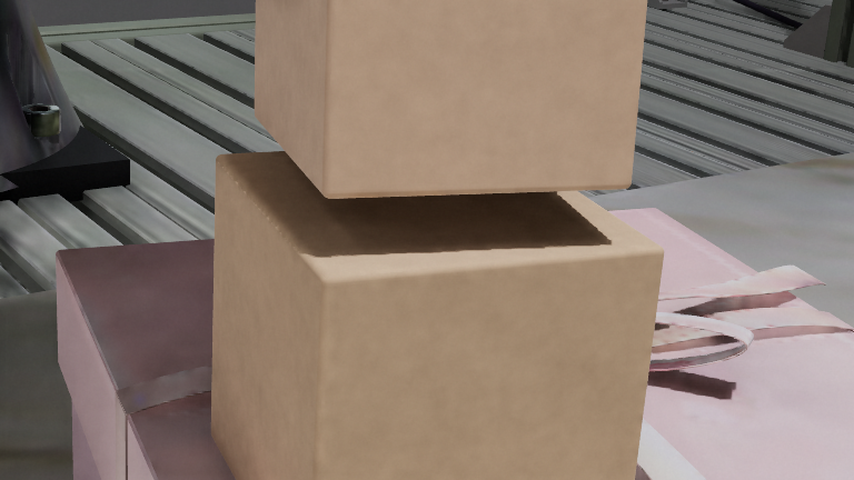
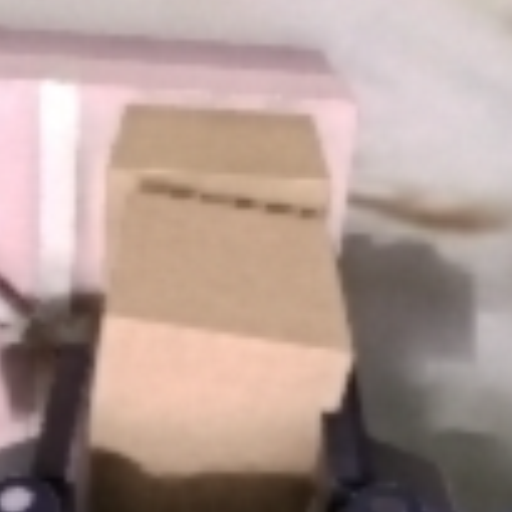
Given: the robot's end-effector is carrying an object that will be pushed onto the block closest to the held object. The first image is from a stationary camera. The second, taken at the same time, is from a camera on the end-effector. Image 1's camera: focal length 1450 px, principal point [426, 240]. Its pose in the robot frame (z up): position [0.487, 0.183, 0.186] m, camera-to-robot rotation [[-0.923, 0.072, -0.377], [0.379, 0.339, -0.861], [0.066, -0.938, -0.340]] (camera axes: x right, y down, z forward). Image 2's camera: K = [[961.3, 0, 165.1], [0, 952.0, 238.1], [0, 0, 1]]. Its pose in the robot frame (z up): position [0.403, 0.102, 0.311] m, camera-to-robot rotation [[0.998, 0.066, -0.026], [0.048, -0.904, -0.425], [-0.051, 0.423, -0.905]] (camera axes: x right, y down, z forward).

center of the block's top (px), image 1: [426, 197]
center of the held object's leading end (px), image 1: [428, 151]
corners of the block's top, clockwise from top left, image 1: [212, 152], [502, 137], [670, 248], [322, 277]
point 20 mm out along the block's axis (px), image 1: [436, 60]
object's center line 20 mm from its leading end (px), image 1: [434, 10]
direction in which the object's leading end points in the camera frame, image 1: [-0.05, 0.96, 0.28]
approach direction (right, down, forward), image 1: [-0.07, 0.94, 0.34]
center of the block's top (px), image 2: [210, 284]
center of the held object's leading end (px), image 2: [209, 301]
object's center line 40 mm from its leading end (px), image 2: [205, 418]
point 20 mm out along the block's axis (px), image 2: [209, 329]
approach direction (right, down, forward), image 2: [0.05, -0.42, 0.90]
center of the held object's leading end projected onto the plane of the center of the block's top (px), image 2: [209, 287]
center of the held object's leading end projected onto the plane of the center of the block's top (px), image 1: [425, 195]
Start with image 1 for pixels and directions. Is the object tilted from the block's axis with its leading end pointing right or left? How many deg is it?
right, 1°
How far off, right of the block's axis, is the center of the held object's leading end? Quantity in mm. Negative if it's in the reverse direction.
0
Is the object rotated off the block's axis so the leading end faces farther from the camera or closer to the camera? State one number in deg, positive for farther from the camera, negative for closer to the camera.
-3
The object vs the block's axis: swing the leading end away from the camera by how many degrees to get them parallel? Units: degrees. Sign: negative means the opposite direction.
3
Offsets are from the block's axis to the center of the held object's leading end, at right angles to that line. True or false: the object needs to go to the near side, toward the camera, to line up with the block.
True
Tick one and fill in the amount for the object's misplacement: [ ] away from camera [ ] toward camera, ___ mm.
Away from camera, 1 mm
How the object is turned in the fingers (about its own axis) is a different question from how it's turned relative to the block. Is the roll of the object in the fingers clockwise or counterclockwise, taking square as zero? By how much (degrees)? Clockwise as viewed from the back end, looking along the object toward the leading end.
clockwise, 10°
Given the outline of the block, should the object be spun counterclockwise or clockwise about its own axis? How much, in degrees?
counterclockwise, 6°
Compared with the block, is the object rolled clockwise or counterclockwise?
clockwise
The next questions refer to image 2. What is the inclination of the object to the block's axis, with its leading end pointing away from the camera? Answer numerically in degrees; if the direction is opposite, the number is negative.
-4
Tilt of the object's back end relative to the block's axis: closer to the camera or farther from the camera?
farther
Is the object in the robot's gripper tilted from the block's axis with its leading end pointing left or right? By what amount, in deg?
0°
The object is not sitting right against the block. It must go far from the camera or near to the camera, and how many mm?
Near to the camera, by 1 mm.
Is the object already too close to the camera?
No
